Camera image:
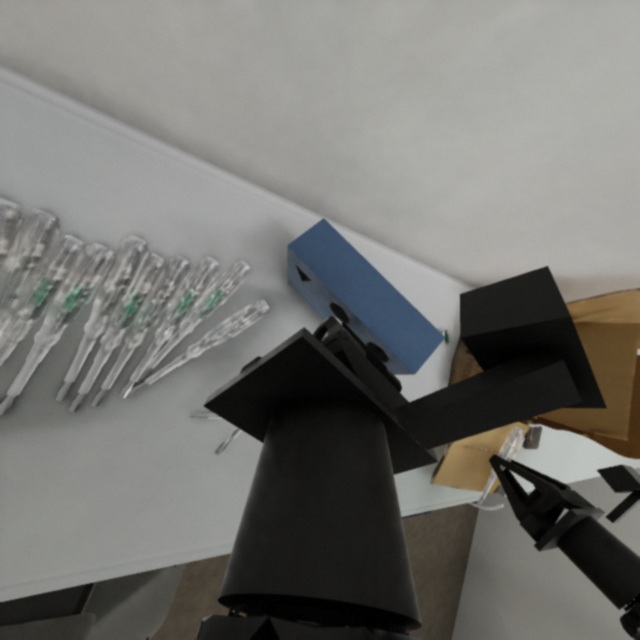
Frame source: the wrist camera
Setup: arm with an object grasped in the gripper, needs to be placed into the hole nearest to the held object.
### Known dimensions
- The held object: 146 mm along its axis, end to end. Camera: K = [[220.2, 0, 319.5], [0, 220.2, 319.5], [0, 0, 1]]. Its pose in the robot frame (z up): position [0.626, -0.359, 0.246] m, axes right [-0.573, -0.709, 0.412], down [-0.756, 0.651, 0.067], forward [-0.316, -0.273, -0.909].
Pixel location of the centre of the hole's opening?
[339, 313]

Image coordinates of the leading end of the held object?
[337, 319]

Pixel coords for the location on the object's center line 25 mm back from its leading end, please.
[318, 341]

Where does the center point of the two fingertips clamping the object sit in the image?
[332, 323]

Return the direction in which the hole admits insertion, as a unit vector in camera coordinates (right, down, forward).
[0.71, -0.65, 0.27]

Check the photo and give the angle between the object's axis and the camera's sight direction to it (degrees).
80

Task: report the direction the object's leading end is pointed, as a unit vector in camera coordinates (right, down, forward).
[0.67, -0.73, 0.12]

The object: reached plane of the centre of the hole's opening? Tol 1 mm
No

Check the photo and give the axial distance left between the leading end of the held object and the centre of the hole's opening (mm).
6

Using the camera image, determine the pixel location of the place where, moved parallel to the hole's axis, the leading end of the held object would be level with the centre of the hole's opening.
[341, 315]

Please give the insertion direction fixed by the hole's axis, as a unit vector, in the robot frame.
[0.00, -1.00, 0.00]

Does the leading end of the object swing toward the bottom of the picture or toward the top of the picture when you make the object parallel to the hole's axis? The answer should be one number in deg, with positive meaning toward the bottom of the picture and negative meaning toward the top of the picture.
4

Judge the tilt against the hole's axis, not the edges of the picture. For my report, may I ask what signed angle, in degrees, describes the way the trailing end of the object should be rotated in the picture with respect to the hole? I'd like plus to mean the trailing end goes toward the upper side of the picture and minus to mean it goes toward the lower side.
+4°

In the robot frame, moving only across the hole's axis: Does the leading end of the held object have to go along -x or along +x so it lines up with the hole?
+x

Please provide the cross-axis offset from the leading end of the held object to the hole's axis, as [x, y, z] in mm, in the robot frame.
[3.0, 0.0, -0.9]

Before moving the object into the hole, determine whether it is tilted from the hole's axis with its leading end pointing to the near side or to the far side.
Near side

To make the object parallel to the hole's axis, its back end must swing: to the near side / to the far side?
Near side
